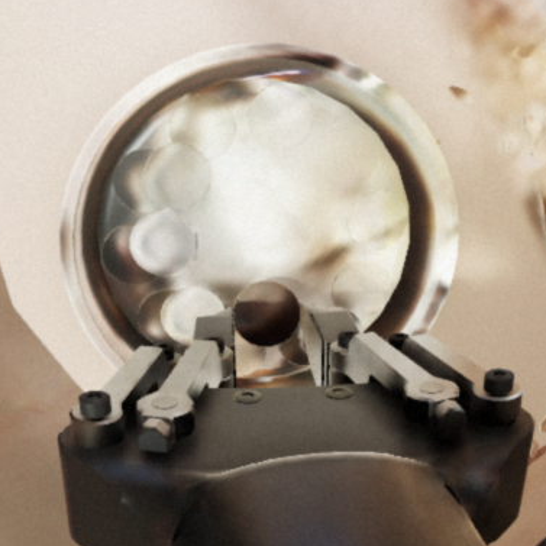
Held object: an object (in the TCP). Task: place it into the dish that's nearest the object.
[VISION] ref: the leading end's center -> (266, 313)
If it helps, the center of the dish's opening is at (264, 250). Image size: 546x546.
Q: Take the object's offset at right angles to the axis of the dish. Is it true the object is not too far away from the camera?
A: No
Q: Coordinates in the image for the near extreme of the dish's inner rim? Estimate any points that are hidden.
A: (213, 63)
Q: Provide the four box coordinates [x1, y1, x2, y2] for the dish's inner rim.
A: [72, 57, 445, 415]
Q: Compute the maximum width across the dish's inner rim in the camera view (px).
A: 374 px
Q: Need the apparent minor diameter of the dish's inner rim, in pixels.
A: 355 px
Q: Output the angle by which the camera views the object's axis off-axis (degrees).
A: 12°
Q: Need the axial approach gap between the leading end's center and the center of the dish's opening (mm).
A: 3 mm
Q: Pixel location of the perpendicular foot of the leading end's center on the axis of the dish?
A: (265, 252)
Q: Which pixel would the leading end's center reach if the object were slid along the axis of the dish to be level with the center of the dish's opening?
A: (265, 310)
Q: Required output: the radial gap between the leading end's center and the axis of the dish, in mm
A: 24 mm
